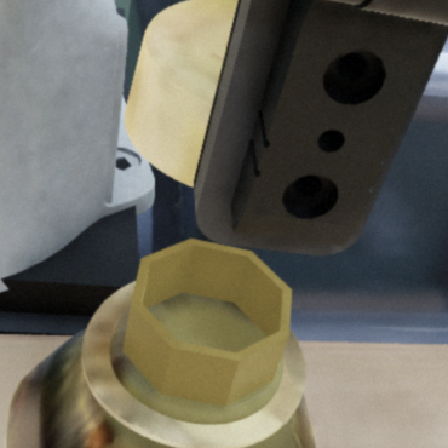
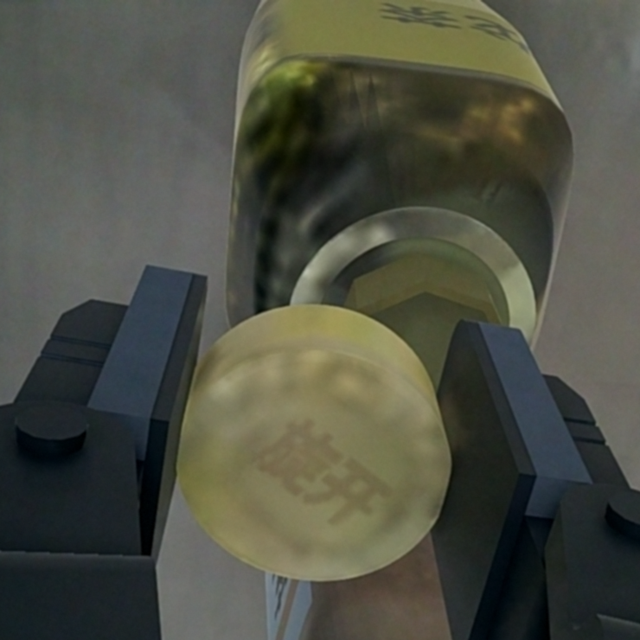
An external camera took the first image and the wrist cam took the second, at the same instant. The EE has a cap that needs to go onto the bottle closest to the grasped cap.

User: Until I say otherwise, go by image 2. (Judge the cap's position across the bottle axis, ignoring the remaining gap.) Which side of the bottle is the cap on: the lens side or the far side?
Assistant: the lens side
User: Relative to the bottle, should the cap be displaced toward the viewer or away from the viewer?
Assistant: Away from the viewer
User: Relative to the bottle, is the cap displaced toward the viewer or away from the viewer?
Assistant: Toward the viewer
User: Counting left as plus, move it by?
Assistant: -15.0 mm
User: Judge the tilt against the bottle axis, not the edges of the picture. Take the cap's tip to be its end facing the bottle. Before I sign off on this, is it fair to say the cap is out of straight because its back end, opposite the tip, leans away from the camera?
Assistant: No
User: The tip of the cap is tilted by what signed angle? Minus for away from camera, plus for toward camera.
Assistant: -2°
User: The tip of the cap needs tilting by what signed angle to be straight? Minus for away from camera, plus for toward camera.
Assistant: +2°
